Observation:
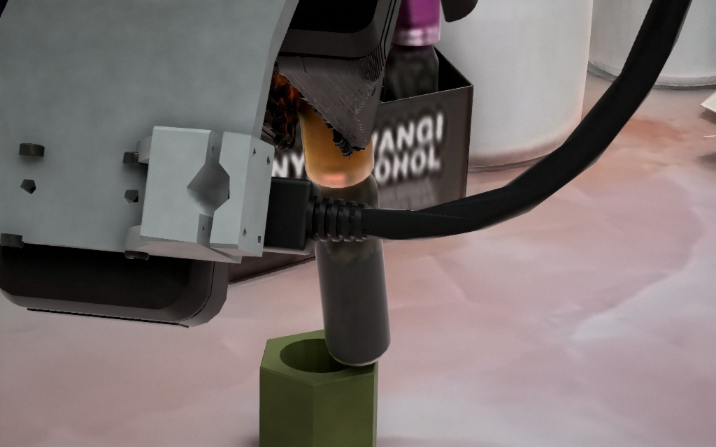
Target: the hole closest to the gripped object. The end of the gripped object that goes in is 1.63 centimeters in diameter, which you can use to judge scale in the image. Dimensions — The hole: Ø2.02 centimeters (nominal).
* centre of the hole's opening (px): (319, 355)

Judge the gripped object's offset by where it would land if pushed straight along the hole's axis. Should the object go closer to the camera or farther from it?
Farther
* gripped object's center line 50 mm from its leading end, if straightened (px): (362, 157)

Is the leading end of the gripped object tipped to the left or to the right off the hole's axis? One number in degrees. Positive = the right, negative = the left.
5

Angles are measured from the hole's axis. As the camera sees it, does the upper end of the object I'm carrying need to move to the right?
Yes

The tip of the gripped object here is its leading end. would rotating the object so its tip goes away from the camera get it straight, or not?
no

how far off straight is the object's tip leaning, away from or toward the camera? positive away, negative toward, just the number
+20°
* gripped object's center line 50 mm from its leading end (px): (343, 194)
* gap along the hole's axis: 5 mm
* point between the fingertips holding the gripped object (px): (328, 123)
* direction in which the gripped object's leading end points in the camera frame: [0.07, 0.74, 0.67]
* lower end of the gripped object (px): (358, 344)

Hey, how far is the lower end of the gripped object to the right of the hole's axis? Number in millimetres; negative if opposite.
10

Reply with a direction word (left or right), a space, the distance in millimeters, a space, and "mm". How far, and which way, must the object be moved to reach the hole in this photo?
left 10 mm
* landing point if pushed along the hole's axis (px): (358, 361)
